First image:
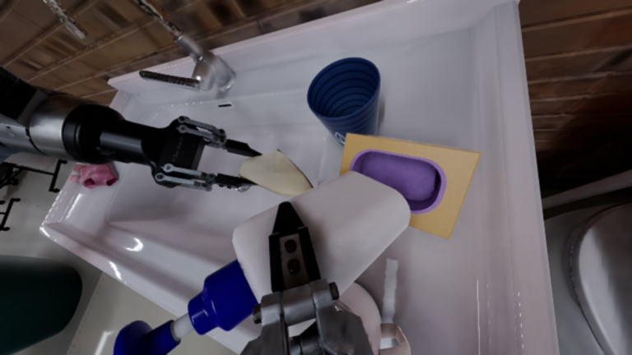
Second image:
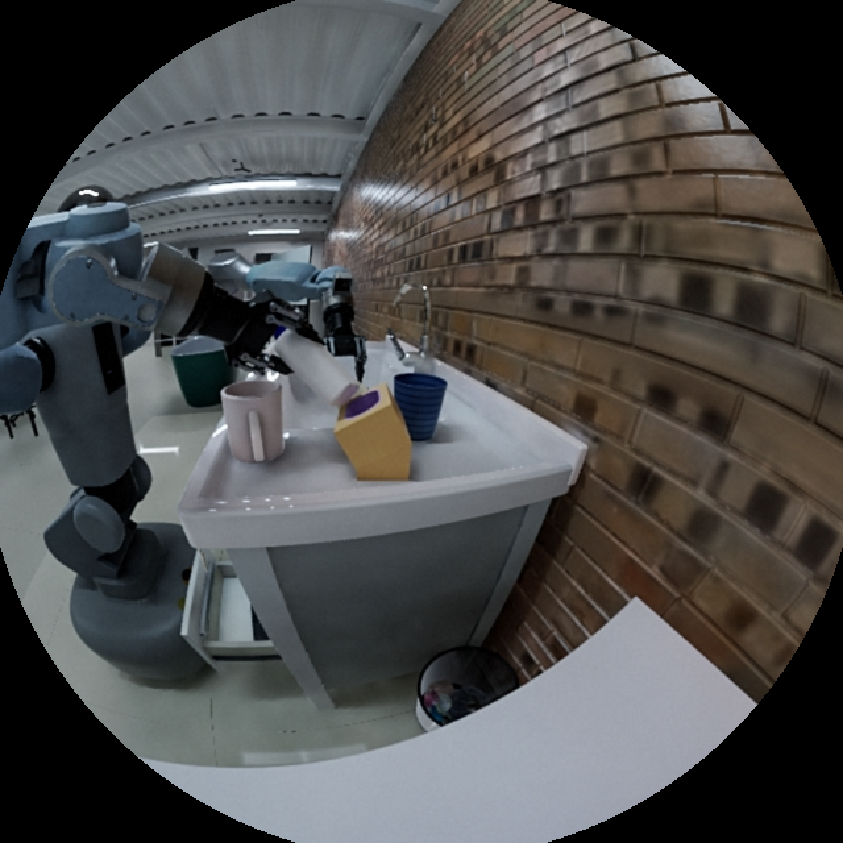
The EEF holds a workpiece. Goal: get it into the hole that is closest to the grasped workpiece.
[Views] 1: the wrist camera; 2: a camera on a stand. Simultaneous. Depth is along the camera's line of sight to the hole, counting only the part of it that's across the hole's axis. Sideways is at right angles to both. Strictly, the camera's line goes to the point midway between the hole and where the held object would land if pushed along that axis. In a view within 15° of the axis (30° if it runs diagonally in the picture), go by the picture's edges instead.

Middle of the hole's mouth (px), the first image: (391, 180)
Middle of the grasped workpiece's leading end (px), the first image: (374, 196)
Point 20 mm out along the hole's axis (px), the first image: (386, 184)
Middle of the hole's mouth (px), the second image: (362, 403)
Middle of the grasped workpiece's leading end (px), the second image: (347, 396)
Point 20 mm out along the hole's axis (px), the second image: (355, 389)
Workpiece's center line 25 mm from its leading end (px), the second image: (333, 382)
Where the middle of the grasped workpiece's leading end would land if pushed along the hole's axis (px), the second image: (352, 406)
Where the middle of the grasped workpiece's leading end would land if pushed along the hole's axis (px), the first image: (379, 192)
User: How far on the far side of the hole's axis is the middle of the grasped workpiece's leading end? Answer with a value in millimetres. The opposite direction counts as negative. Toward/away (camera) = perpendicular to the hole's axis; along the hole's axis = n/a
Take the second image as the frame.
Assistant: +9.8
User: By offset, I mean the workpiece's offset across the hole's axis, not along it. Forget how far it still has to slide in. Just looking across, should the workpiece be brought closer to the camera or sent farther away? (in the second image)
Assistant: closer
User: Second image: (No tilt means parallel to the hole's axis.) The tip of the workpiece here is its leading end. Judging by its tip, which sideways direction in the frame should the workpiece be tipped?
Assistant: Left
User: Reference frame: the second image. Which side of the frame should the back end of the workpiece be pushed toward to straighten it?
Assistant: Right
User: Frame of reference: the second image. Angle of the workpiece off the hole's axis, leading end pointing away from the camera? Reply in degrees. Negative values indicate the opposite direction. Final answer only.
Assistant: -24
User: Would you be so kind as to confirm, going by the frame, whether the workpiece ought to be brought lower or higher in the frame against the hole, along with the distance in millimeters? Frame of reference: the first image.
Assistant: Higher, 13.1 mm
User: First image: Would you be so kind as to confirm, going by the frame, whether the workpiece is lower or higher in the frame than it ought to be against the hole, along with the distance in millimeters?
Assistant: Lower, 13.1 mm
